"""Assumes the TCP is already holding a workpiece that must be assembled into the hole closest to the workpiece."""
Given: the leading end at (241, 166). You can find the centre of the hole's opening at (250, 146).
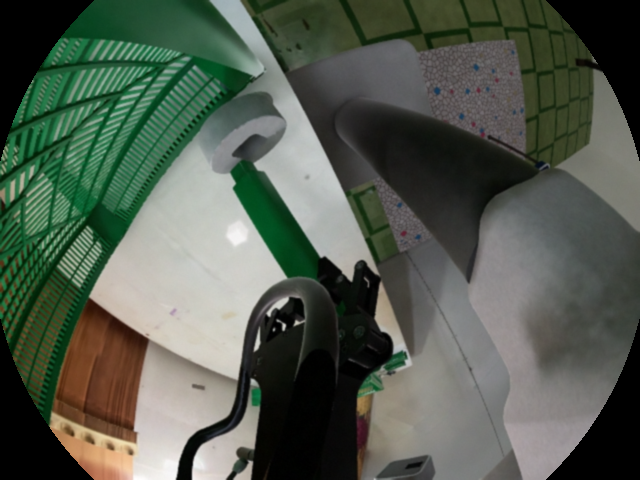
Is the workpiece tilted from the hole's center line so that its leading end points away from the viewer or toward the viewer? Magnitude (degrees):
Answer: 5.1° away
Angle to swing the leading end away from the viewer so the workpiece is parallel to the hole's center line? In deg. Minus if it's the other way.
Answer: -5.1
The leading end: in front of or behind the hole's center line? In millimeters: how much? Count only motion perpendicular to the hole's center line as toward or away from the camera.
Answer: 17 mm behind
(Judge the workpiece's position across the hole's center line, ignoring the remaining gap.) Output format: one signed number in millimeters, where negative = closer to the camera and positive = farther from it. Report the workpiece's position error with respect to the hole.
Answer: 17
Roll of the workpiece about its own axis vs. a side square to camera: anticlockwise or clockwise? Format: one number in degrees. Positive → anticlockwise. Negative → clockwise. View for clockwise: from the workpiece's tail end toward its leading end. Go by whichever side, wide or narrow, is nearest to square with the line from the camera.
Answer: 28.7
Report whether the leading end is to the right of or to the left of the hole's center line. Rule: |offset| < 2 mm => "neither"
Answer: left
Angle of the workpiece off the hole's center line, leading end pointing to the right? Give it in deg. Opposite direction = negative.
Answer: 1.4
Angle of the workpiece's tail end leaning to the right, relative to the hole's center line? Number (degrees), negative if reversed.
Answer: -1.4
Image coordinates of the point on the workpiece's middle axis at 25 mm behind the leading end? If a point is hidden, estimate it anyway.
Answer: (256, 191)
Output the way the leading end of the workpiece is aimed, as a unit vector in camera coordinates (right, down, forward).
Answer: [-0.55, -0.84, 0.03]
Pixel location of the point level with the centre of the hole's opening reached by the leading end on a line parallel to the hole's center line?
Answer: (239, 165)
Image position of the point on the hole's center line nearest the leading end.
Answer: (251, 148)
